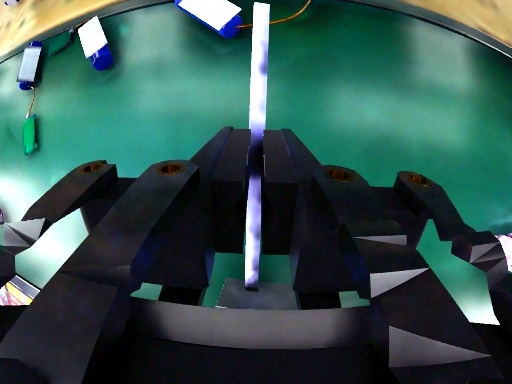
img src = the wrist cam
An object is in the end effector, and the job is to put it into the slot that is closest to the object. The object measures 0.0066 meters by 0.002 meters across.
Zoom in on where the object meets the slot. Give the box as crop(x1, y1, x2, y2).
crop(210, 230, 310, 330)
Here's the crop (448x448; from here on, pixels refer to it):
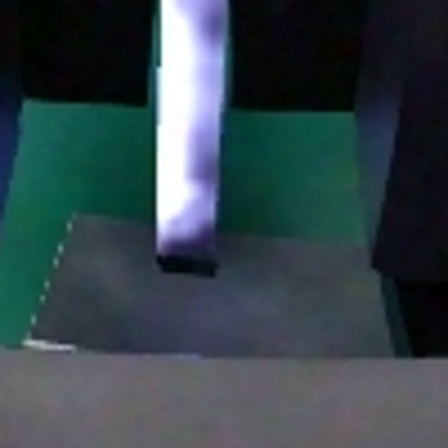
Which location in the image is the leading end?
[185, 249]
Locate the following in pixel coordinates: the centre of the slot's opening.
[186, 266]
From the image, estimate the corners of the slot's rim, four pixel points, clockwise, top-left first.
[158, 255], [218, 262], [215, 277], [154, 270]
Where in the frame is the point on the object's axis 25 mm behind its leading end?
[191, 73]
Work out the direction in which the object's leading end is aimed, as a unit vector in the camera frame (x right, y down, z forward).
[-0.04, 0.95, 0.30]
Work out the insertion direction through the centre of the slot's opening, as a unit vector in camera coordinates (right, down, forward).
[-0.03, 0.93, 0.37]
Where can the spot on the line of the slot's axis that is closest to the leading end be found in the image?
[187, 250]
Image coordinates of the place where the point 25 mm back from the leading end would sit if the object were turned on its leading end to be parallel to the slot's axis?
[190, 82]
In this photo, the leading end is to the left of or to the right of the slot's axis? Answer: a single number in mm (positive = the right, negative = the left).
0
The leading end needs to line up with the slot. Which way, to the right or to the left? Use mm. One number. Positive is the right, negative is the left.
0
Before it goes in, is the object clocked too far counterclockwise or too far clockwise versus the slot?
counterclockwise
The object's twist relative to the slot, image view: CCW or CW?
CCW
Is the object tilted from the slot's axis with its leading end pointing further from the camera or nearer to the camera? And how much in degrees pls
Nearer, 4 degrees
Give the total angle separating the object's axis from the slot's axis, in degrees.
4 degrees
